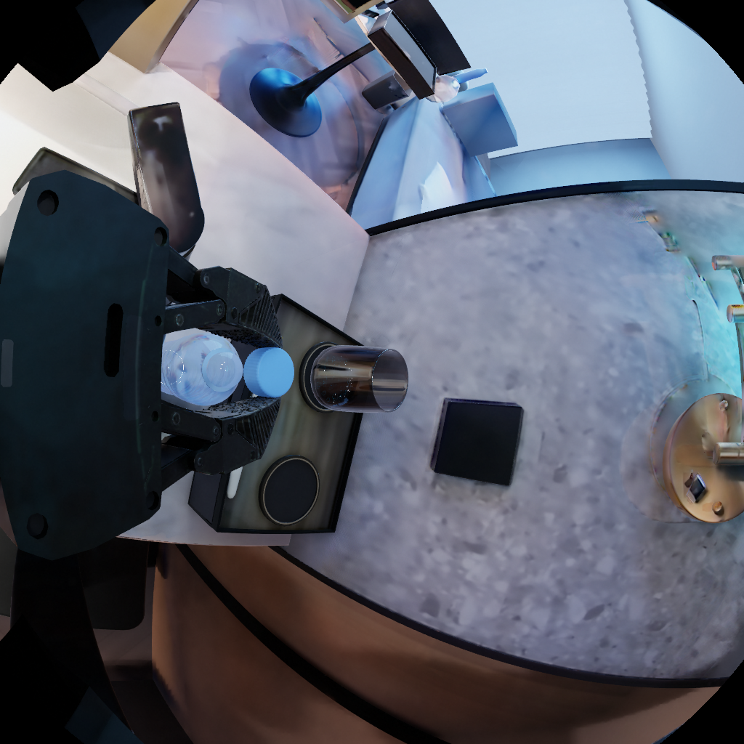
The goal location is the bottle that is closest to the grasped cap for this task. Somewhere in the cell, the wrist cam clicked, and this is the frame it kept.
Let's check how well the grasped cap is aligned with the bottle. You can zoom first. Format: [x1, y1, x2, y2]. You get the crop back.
[190, 310, 320, 440]
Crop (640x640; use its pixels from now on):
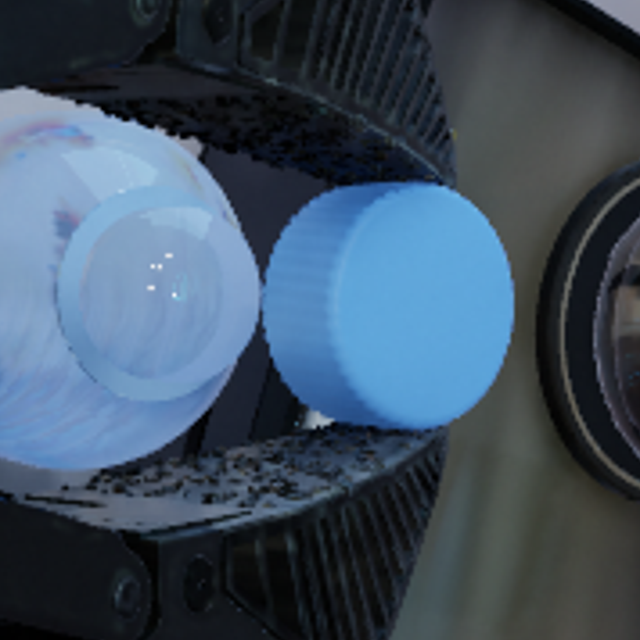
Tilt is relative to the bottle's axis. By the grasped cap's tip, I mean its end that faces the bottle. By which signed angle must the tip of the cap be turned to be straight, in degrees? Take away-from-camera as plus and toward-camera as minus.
+6.4°
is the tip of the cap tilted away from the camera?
no
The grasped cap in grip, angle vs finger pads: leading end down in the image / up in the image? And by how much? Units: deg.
0.4° down
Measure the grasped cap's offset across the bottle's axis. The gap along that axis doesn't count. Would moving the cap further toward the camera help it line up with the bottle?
Yes
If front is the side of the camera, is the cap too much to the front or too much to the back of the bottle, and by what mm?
Too much to the back, 7 mm.
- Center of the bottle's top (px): (185, 294)
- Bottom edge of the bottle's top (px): (182, 383)
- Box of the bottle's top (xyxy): [105, 206, 261, 383]
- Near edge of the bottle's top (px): (105, 291)
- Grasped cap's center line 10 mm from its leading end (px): (408, 305)
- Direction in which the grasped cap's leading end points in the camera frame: [-0.84, -0.01, 0.54]
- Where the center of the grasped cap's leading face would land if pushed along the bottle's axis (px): (226, 298)
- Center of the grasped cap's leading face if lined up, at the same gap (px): (312, 300)
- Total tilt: 6.4°
